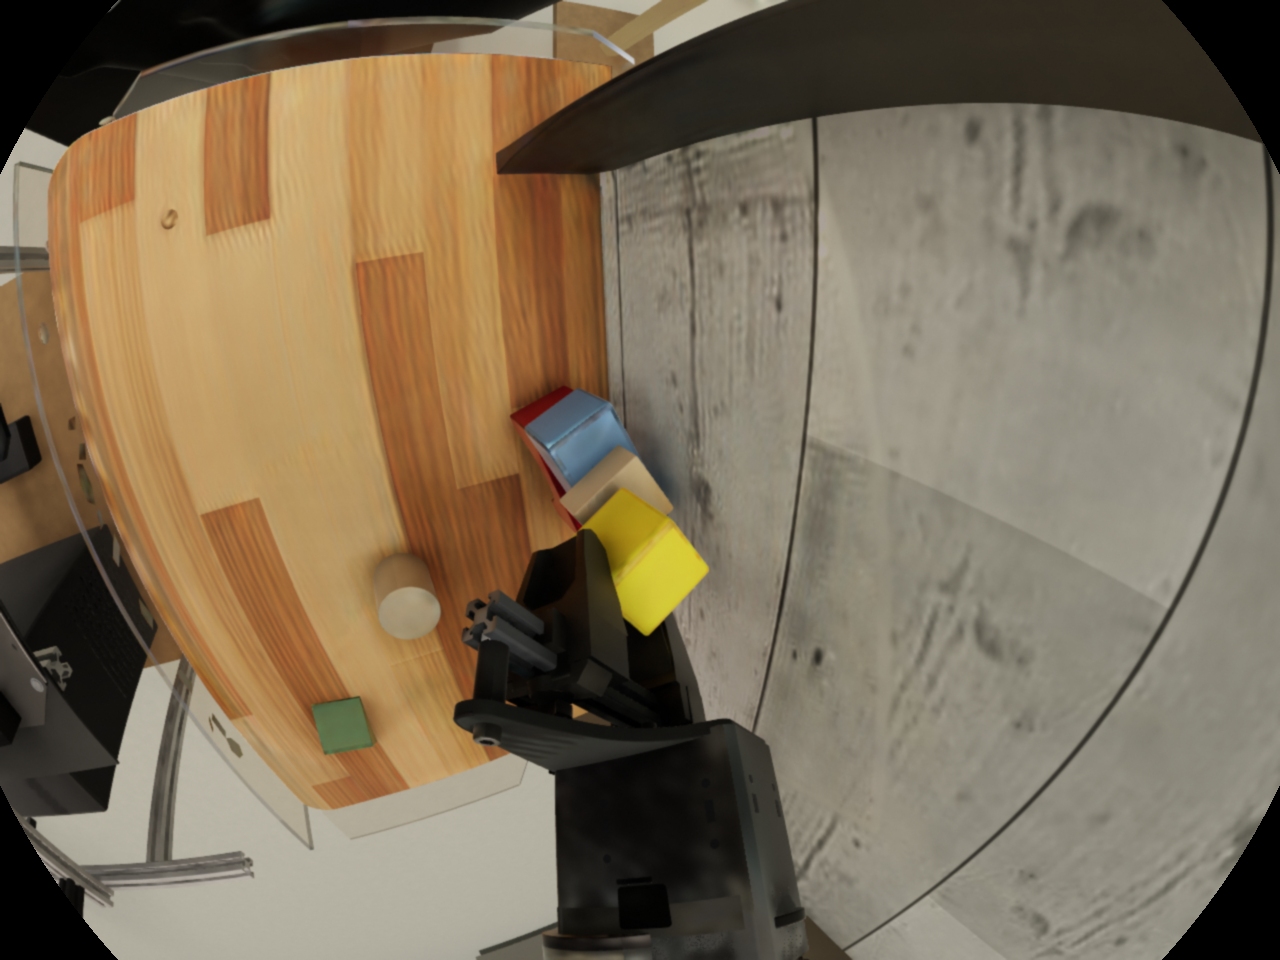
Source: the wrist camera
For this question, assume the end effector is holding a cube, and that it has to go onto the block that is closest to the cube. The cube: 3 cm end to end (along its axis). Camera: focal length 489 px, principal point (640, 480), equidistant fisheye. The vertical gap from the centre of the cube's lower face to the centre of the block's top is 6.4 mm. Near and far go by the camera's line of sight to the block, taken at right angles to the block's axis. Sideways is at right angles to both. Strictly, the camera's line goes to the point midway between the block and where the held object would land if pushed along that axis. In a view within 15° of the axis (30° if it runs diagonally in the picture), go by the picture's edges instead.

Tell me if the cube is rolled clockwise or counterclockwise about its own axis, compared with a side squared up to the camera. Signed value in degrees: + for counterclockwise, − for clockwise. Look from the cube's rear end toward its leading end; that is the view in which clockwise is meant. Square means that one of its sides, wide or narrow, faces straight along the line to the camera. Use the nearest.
-4
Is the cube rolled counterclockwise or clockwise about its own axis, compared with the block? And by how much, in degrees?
Counterclockwise, 1°
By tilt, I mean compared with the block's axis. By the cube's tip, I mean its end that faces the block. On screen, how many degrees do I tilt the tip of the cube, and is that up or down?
2°, up
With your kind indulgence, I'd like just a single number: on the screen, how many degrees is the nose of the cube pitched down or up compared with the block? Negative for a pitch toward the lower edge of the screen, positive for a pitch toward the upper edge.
-2°
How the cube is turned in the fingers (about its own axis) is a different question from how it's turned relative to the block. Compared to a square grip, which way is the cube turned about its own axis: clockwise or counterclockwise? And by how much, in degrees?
Clockwise, 1°
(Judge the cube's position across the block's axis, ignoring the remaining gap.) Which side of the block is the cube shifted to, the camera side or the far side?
The camera side, 2.1 mm.
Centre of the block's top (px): (627, 512)
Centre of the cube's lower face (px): (611, 540)
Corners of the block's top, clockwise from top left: (573, 516), (637, 455), (675, 508), (618, 564)
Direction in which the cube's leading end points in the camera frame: [-0.53, -0.33, 0.78]
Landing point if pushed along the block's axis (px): (603, 532)
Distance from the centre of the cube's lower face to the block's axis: 11.2 mm
